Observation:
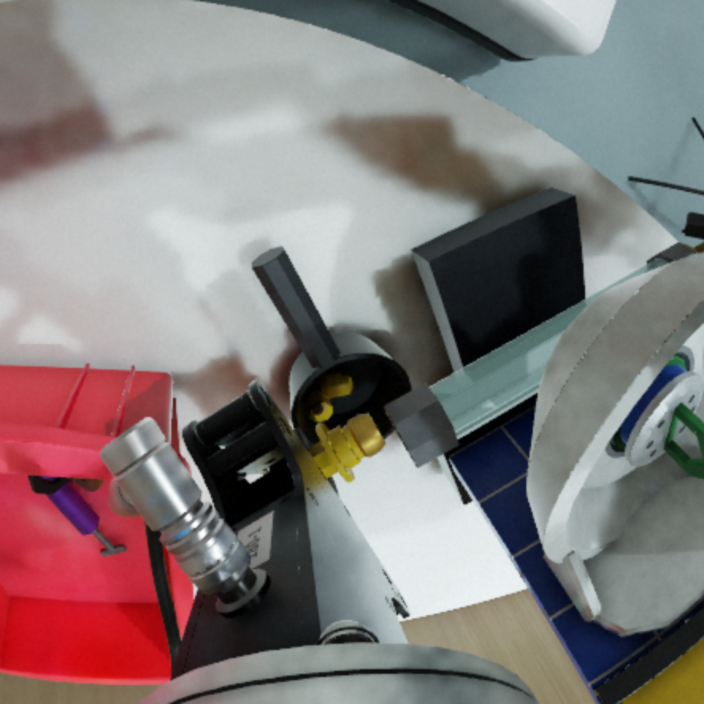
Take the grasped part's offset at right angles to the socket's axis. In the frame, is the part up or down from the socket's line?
It's up from the line in the frame.
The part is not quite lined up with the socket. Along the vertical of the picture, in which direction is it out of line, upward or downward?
Upward
